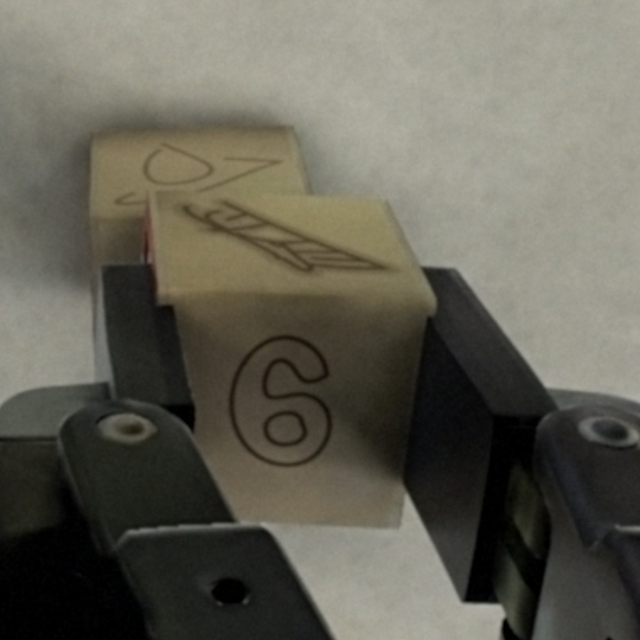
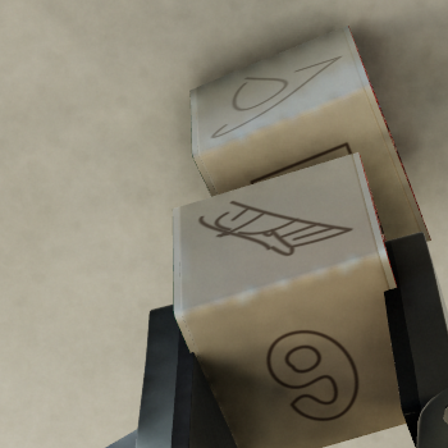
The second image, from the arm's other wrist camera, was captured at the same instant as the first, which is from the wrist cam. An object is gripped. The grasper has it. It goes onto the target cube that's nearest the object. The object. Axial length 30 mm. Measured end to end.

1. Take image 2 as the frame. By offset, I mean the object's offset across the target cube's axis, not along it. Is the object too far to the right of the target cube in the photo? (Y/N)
N
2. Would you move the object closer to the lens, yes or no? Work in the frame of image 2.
Yes
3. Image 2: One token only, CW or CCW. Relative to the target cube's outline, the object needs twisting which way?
CCW
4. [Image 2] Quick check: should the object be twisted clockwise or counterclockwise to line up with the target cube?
counterclockwise
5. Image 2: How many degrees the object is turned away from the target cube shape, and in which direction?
5° clockwise
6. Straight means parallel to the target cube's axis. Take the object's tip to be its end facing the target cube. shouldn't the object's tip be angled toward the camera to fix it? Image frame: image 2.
no
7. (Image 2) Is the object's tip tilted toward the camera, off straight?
Yes.
